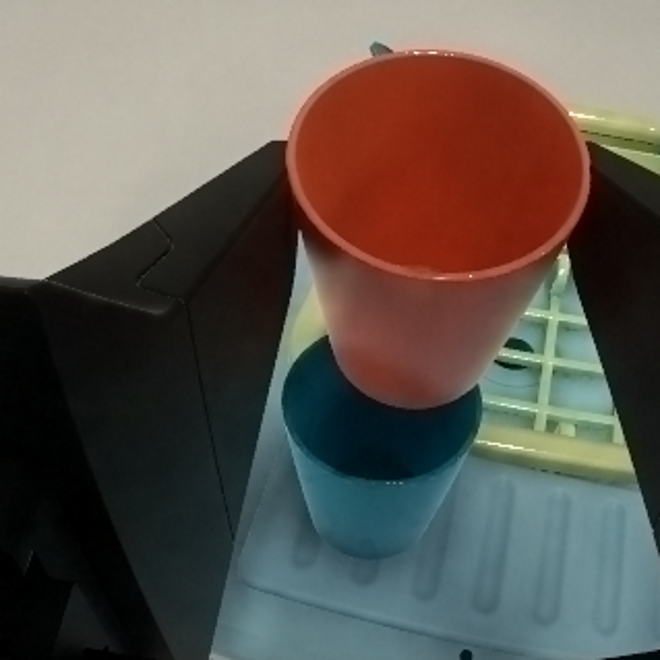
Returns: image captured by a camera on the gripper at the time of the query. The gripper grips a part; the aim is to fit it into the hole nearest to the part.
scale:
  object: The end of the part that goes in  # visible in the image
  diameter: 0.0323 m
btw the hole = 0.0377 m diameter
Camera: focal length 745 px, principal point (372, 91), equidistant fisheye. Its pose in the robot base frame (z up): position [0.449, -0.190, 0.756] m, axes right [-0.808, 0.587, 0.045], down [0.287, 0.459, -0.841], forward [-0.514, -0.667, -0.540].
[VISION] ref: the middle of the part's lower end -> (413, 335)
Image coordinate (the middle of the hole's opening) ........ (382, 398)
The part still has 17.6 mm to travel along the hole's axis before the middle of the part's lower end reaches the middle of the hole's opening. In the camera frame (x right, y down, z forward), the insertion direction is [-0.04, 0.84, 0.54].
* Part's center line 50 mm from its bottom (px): (438, 164)
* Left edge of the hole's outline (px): (288, 385)
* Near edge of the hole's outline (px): (371, 479)
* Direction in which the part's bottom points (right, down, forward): [-0.03, 0.72, 0.69]
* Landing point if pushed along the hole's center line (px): (405, 387)
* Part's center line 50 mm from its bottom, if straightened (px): (440, 118)

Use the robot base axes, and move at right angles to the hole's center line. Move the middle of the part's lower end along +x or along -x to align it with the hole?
+x

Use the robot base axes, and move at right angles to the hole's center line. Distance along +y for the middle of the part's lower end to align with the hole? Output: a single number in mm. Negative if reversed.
-1

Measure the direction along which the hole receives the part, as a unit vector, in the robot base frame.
[0.00, 0.00, -1.00]

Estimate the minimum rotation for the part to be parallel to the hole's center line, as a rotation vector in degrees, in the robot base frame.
[8, -7, 0]

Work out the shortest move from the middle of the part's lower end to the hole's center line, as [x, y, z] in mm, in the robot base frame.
[5.5, -0.6, 0.0]

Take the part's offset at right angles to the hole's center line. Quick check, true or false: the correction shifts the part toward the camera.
True

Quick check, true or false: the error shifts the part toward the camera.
False

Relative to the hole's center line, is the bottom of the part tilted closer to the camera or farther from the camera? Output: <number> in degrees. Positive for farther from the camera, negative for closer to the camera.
11

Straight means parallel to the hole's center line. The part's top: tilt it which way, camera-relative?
Away from the camera.
